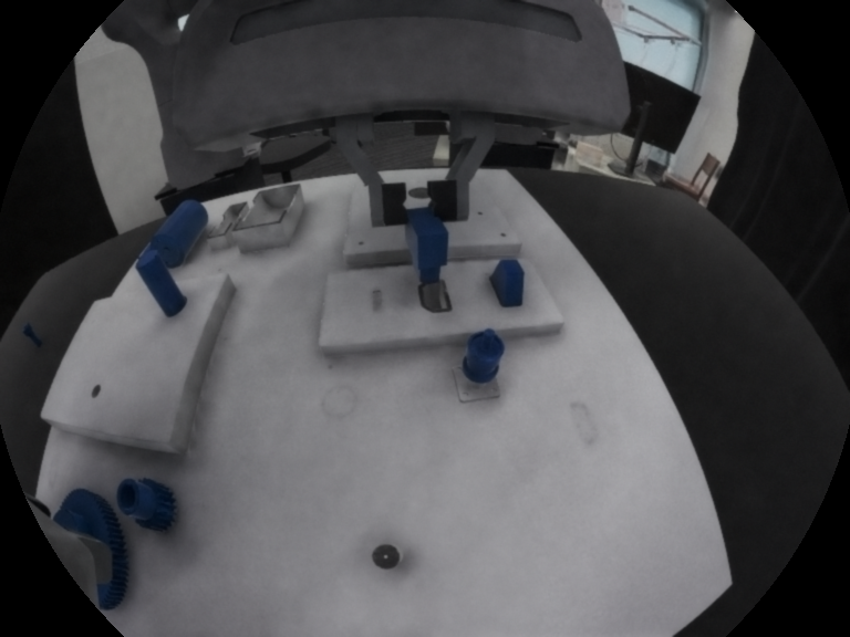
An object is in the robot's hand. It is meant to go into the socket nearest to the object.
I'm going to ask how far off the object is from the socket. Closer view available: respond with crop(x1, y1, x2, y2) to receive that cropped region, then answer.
crop(320, 210, 450, 340)
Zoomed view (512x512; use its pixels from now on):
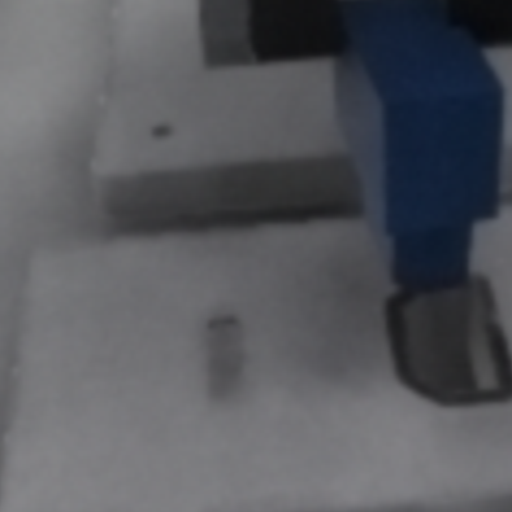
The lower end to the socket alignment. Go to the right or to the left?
right
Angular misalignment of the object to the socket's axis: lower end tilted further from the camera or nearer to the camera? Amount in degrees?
further, 2°
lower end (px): (410, 240)
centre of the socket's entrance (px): (447, 336)
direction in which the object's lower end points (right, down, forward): [-0.03, 0.64, 0.77]
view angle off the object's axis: 49°
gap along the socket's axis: 15.0 mm
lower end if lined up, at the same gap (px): (451, 242)
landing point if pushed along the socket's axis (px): (408, 335)
